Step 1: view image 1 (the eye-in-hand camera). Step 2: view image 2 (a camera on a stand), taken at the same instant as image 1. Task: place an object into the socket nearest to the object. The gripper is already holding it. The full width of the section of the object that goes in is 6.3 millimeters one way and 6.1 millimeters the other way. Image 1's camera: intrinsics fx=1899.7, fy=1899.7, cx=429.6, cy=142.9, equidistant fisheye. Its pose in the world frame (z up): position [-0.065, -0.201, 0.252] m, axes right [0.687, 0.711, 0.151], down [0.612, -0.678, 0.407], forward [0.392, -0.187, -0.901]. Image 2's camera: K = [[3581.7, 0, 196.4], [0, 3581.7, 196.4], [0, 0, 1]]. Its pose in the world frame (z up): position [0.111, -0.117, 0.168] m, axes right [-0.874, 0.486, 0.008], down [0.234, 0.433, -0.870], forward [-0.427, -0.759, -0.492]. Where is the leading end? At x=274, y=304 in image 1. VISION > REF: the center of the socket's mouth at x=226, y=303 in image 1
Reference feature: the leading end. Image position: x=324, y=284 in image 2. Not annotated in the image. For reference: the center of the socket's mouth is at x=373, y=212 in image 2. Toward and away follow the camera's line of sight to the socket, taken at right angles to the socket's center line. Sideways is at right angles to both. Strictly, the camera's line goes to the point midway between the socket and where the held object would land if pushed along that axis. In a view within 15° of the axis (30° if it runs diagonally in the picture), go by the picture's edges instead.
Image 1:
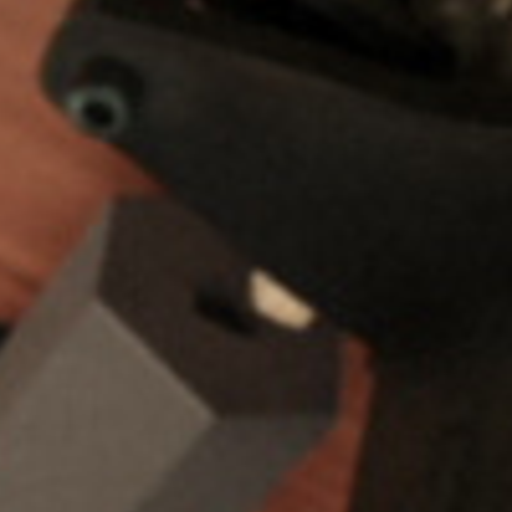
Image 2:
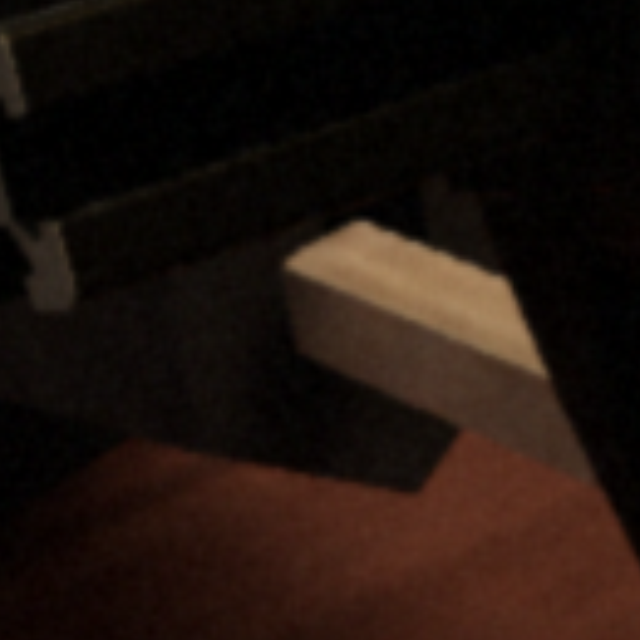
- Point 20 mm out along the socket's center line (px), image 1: x=322, y=188
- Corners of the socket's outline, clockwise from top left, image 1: x=199, y=266, x=258, y=295, x=254, y=341, x=193, y=311
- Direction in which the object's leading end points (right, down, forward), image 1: [-0.63, 0.67, 0.40]
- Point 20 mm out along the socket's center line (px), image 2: x=625, y=262
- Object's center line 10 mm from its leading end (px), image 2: x=436, y=330
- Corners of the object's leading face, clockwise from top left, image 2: x=272, y=260, x=356, y=217, x=374, y=307, x=291, y=351
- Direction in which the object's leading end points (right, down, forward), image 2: [-0.59, -0.24, 0.77]
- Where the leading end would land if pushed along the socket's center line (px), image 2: x=311, y=281
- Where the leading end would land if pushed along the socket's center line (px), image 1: x=269, y=310
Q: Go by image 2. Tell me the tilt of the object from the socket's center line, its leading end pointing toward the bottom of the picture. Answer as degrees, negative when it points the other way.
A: -7
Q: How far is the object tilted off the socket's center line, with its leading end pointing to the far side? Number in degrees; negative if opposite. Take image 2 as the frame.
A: 2
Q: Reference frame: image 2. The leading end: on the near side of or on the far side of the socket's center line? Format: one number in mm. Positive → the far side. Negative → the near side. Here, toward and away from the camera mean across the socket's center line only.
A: -3.7
